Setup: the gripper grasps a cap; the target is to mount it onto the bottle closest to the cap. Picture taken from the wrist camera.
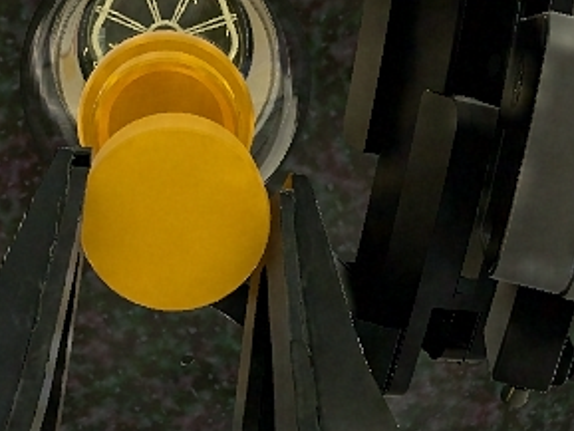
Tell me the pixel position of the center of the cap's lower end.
(173, 201)
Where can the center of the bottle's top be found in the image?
(166, 134)
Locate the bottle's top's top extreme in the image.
(167, 56)
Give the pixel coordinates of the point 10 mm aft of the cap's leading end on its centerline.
(174, 218)
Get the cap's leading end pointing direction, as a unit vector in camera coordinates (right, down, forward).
[0.05, -0.28, 0.96]
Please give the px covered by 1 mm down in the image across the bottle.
6.1
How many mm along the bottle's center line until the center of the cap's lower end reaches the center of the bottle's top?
Unclear when looking along the axis: about 0 to 7 mm. A look from the side would help.
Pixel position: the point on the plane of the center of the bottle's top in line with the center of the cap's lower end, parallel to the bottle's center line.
(173, 197)
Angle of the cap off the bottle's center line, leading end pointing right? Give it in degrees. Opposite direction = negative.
0
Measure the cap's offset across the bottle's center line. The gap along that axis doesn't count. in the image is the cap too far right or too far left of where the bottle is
too far right
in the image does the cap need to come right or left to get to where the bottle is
left
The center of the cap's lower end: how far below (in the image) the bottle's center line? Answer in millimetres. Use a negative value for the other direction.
10.6
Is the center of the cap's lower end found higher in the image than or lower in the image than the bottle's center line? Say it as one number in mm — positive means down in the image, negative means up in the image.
10.6
